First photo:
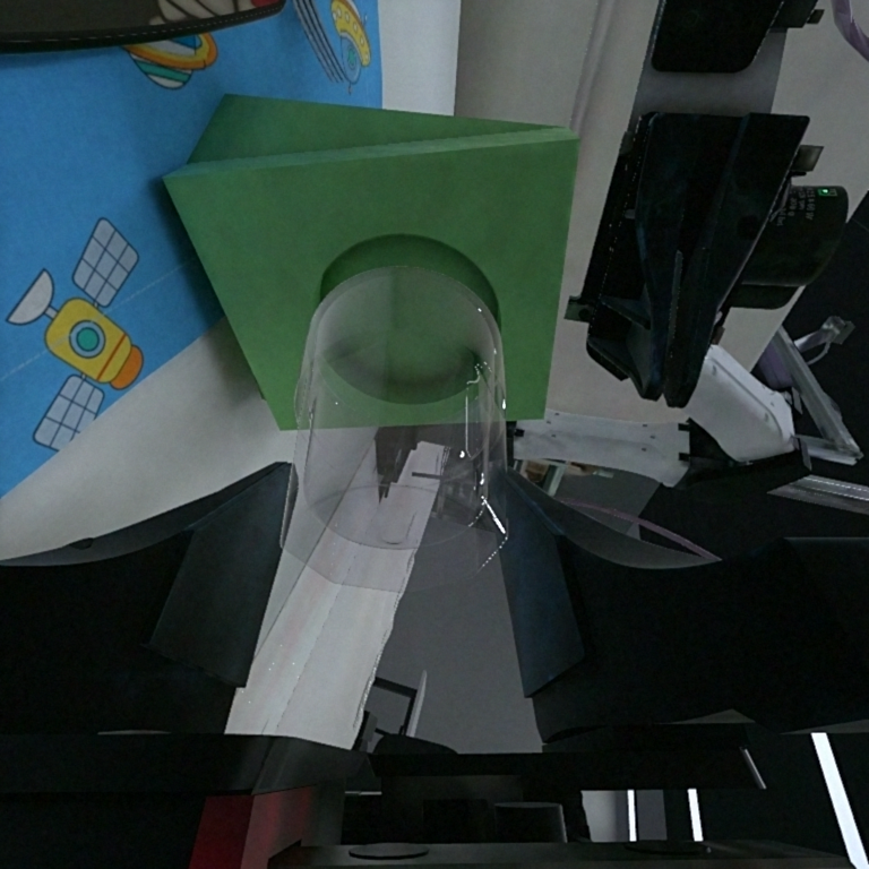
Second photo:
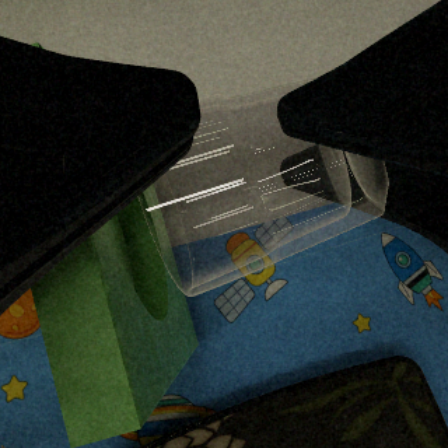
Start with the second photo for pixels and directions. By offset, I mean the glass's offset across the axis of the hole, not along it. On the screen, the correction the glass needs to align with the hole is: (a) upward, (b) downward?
(b) downward
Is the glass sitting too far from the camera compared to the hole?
Yes
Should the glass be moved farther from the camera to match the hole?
No
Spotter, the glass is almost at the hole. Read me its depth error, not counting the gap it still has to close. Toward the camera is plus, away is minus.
-1.0 mm
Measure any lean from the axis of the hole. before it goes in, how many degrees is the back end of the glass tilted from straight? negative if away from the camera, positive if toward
+2°
